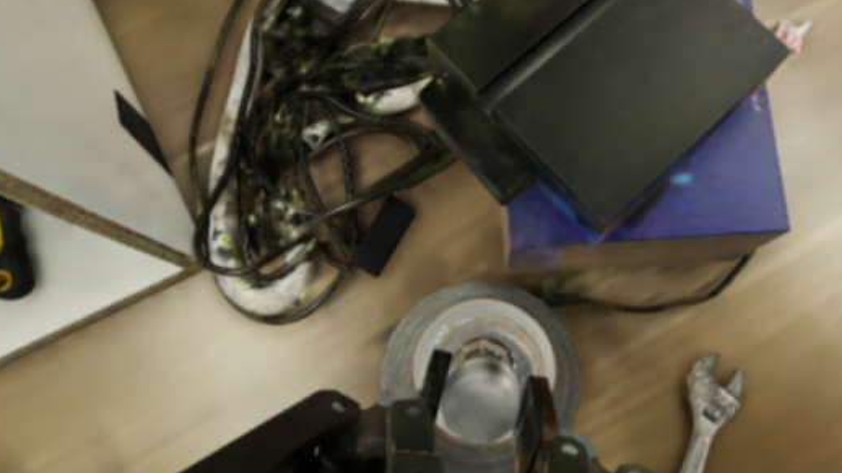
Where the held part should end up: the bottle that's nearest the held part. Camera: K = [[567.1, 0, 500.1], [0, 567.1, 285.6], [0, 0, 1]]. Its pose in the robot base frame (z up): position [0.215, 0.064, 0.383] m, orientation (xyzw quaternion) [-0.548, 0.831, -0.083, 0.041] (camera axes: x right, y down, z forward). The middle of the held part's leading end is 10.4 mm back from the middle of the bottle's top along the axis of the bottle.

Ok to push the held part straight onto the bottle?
No. Tilt the held part's rear end 26° up in the image, pivoting on its bottom. Move the held part 8.5 mm up in the image. Then slide it straight on.

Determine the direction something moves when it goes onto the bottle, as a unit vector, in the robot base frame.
[0.00, 0.00, -1.00]

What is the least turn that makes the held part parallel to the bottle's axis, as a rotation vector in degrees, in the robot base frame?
[10, 24, 0]

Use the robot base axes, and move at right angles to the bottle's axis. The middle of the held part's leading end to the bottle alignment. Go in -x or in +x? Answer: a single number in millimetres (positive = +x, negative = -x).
7.8

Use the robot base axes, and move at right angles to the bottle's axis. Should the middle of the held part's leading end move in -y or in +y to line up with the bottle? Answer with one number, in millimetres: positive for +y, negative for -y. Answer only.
-3.4

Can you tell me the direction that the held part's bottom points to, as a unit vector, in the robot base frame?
[0.41, -0.17, -0.90]

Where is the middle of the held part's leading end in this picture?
(481, 393)

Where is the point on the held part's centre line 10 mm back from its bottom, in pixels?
(481, 406)

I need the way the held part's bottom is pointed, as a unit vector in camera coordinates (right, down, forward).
[-0.03, -0.27, 0.96]

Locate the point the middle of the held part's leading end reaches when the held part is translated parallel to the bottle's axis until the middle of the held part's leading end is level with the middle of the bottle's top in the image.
(482, 393)

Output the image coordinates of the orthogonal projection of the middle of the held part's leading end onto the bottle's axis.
(481, 368)
